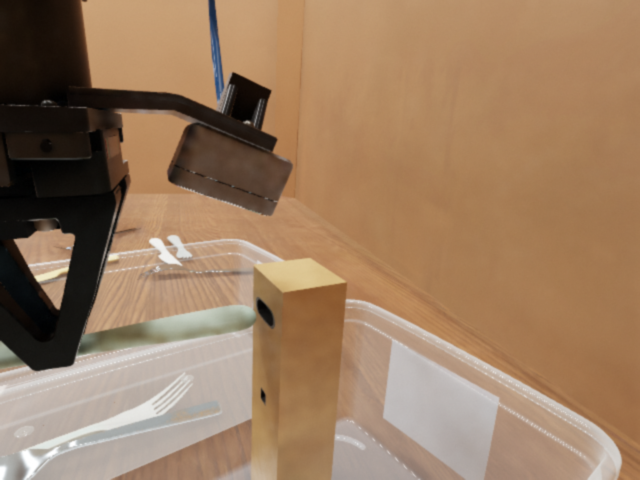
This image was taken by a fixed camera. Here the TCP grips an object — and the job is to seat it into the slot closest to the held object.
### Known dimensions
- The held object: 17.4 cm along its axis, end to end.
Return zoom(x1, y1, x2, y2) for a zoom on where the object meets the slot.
zoom(80, 180, 310, 410)
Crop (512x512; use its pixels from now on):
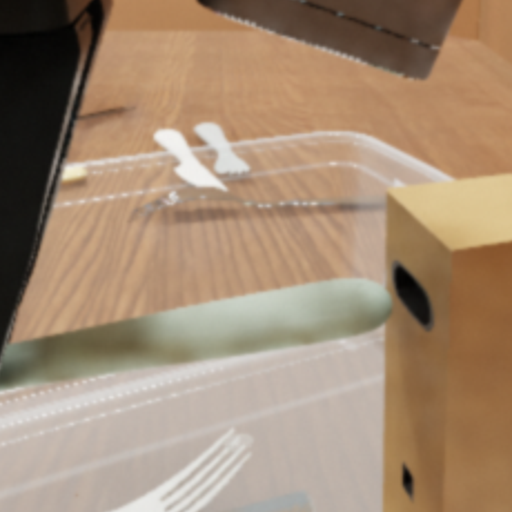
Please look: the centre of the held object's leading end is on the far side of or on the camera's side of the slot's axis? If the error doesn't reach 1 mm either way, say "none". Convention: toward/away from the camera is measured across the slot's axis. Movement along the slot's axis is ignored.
Far side
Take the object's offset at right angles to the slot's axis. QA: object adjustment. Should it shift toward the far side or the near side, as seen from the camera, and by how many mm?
Near side, 8 mm
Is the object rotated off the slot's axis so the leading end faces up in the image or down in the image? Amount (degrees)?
0°
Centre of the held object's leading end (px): (389, 298)
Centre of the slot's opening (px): (411, 294)
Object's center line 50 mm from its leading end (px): (167, 338)
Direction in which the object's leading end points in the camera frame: [0.87, -0.08, 0.49]
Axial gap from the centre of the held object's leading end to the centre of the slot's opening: 3 mm
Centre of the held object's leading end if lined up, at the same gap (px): (399, 296)
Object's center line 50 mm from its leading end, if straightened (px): (167, 339)
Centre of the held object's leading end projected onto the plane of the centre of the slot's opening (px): (401, 296)
